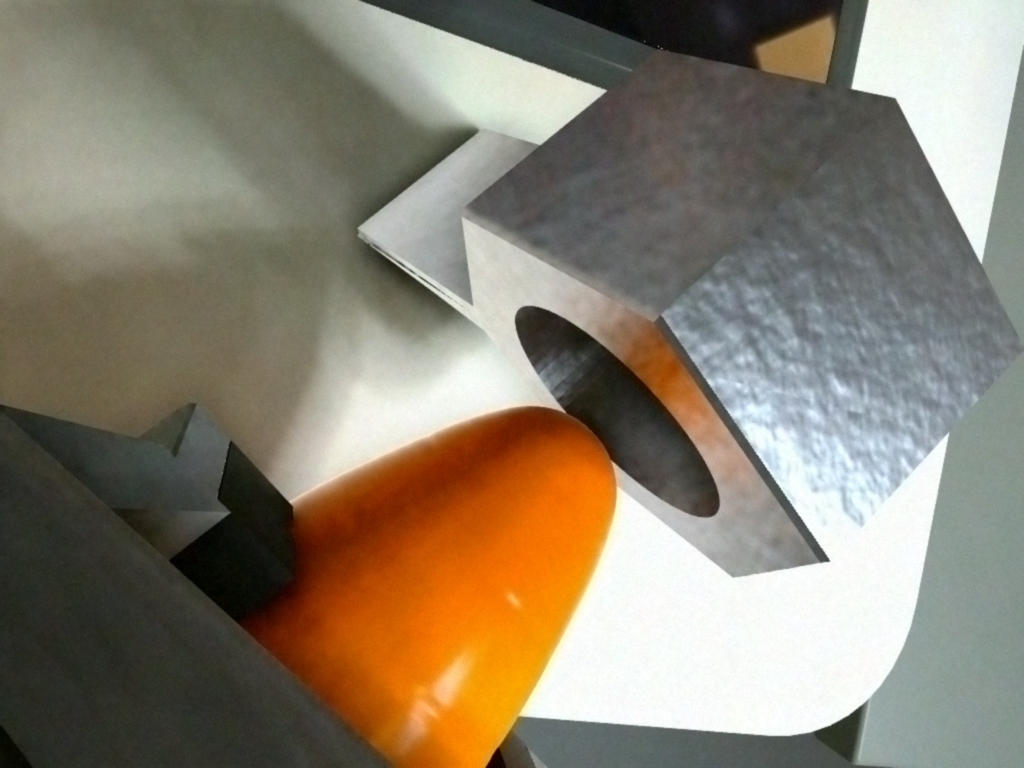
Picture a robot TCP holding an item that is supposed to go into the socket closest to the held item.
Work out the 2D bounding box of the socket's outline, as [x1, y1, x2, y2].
[515, 305, 718, 516]

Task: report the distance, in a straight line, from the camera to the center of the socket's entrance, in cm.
7.8 cm

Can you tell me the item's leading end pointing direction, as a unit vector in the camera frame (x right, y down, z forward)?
[0.74, -0.65, 0.18]

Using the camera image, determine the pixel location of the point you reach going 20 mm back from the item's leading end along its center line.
(461, 555)

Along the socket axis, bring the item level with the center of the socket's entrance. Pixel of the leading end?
(598, 428)

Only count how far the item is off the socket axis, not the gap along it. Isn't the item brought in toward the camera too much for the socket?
No

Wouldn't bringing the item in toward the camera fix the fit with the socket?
Yes

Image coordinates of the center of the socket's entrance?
(609, 414)

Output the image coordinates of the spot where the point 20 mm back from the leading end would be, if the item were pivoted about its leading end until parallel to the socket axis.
(462, 556)

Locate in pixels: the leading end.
(591, 434)

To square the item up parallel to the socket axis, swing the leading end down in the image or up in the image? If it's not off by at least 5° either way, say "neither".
neither

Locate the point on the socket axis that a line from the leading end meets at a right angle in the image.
(603, 420)

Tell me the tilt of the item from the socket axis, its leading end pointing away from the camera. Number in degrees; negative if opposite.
-1
